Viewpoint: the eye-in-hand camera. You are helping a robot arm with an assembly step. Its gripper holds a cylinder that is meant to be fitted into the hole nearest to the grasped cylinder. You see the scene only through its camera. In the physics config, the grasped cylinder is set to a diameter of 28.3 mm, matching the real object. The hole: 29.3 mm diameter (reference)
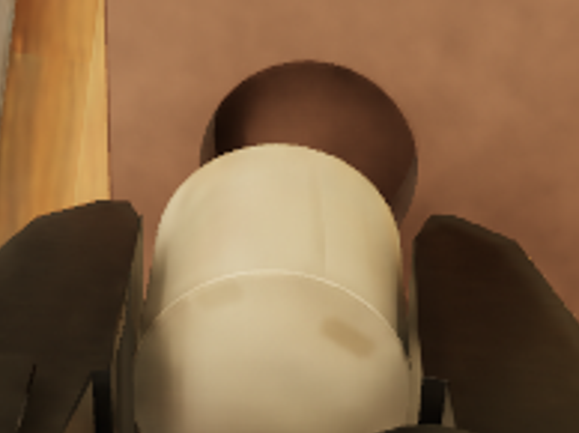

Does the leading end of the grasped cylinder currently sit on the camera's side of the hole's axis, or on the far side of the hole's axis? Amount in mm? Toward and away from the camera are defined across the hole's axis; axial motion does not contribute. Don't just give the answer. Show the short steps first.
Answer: Leading end at [278, 254], hole at [308, 169]
Gap along the axis ≈ 30.9 mm
Pushed straight in, it lands at [293, 181]
Its miss has a component of 14.6 px away from the camera
Scale that way ≈ 7.21 px/mm
Offset = 14.6 / 7.21 = 2.0 mm
=> 2.0 mm to the far side
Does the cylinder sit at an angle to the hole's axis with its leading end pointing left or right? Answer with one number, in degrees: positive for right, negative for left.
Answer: -4
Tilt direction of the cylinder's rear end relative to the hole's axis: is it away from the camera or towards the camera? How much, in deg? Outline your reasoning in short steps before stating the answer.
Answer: Leading end at [278, 254]
30 mm back along its center line: [271, 395]
If it were straight, that would be at [257, 352]
The difference has a component of 41.5 px away from the camera
At about 9.28 px/mm, that's 41.5 / 9.28 = 4.5 mm
Its rear end leans asin(4.5 / 30) = 9° that way, so its leading end points towards the camera
=> 9° away
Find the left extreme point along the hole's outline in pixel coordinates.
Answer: [200, 147]
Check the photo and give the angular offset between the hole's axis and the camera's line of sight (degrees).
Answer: 16
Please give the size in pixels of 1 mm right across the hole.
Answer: 7.5
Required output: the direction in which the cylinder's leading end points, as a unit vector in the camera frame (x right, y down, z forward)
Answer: [0.01, -0.51, 0.86]
